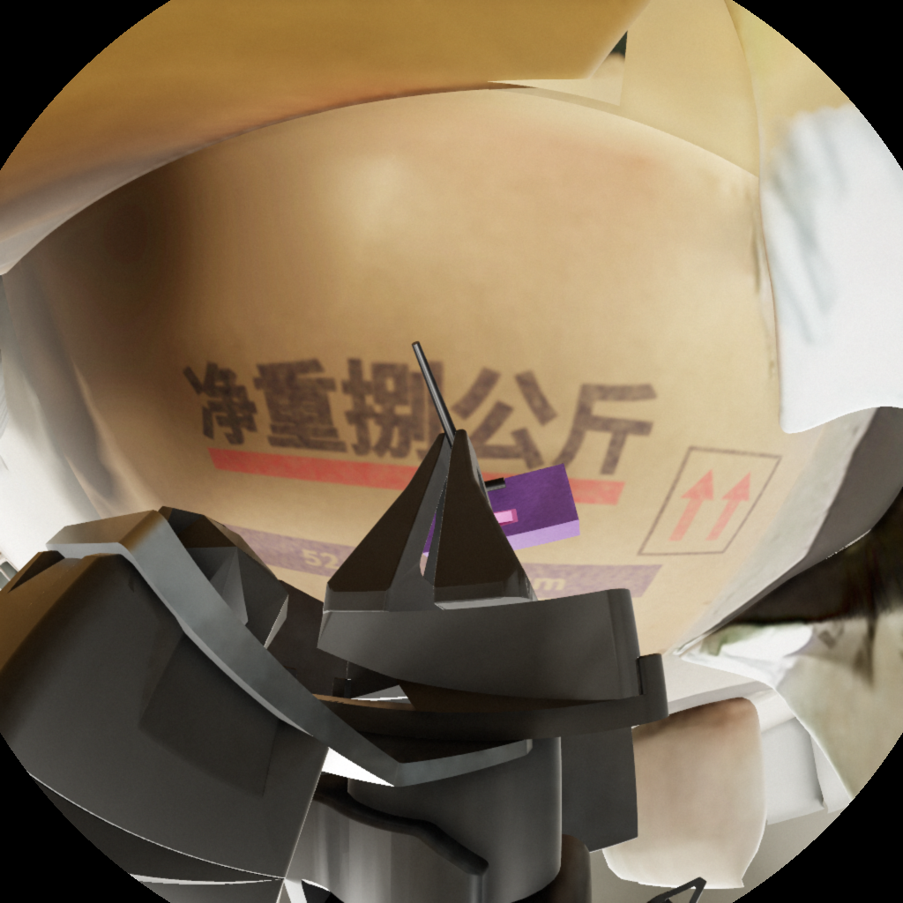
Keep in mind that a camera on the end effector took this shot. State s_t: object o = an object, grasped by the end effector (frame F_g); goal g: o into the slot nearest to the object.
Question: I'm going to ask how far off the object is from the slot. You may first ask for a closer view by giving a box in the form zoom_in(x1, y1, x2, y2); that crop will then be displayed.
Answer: zoom_in(250, 290, 580, 620)
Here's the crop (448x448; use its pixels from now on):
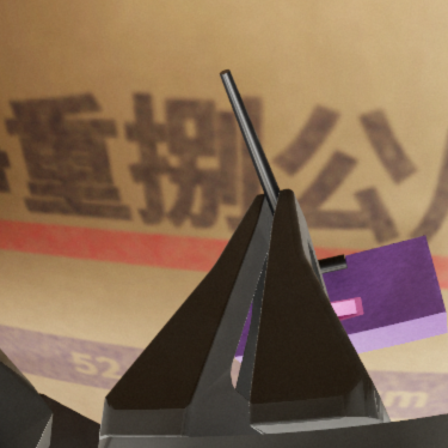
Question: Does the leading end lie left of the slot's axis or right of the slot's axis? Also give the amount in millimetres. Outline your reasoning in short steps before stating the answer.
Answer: Leading end at (305, 275), slot at (316, 315)
Gap along the axis ≈ 24.6 mm
Pushed straight in, it lands at (323, 305)
Its miss has a component of 8.2 px right
Scale that way ≈ 2.69 px/mm
Offset = 8.2 / 2.69 = 3.0 mm
=> 3.0 mm right
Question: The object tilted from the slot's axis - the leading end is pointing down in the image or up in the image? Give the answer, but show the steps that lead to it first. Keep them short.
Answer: Leading end at (305, 275)
50 mm back along its center line: (254, 147)
If it were straight, that would be at (247, 184)
The difference has a component of 40.5 px up in the image
At about 3.03 px/mm, that's 40.5 / 3.03 = 13.4 mm
Its rear end leans asin(13.4 / 50) = 16° that way, so its leading end points down in the image
=> Down
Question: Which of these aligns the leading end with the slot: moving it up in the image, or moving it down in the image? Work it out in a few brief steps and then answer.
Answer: Leading end at (305, 275), slot at (316, 315)
Gap along the axis ≈ 24.6 mm
Pushed straight in, it lands at (323, 305)
Its miss has a component of 9.5 px up in the image
Scale that way ≈ 2.52 px/mm
Offset = 9.5 / 2.52 = 3.8 mm
=> Down
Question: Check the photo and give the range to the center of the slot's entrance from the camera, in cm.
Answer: 18.1 cm
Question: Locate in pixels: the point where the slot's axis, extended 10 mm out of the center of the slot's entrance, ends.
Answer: (308, 305)
